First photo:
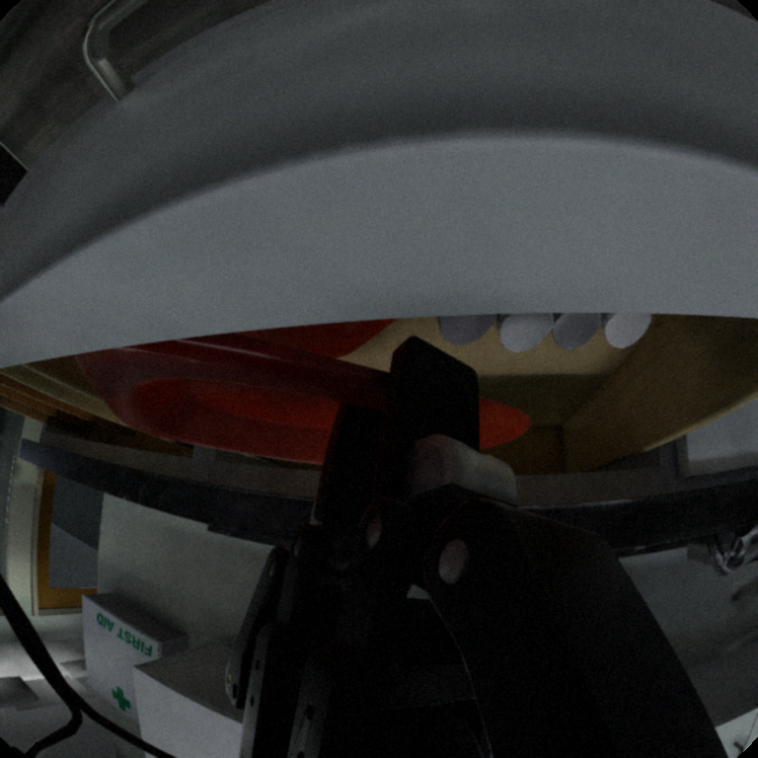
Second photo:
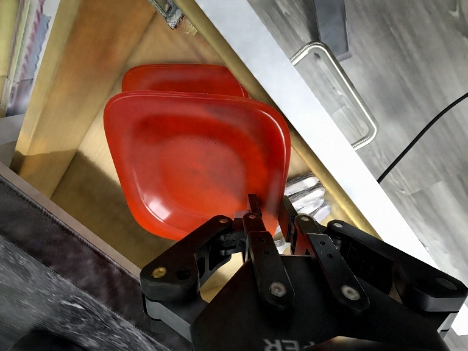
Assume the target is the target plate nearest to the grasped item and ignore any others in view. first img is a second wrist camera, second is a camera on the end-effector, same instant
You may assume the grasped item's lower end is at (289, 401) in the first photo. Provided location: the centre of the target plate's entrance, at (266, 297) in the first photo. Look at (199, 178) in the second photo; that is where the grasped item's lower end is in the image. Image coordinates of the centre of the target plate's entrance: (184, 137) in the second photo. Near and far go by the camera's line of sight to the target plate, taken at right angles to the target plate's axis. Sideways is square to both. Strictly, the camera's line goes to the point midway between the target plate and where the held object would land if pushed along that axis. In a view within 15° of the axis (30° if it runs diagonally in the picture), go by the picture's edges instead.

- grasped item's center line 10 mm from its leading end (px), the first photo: (287, 425)
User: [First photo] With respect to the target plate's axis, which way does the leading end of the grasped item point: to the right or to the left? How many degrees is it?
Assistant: left, 1°
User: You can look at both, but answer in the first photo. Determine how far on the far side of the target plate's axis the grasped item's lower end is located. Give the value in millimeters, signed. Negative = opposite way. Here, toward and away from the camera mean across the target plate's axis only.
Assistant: -43
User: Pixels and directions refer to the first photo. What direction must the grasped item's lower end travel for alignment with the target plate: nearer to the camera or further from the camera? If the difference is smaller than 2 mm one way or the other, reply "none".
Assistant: further
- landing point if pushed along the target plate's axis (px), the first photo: (314, 261)
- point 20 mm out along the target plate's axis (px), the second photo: (177, 142)
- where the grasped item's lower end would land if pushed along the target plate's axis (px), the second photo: (220, 150)
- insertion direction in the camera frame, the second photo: [0.22, -0.48, 0.85]
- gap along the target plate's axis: 71 mm
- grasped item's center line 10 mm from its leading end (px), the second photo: (195, 184)
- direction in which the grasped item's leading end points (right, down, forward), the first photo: [0.04, -0.94, 0.35]
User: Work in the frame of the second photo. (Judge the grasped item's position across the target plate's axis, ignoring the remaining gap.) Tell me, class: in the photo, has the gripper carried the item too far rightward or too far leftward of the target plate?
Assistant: It has carried it too far rightward.
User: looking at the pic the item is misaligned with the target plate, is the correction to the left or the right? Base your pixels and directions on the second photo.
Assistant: to the left
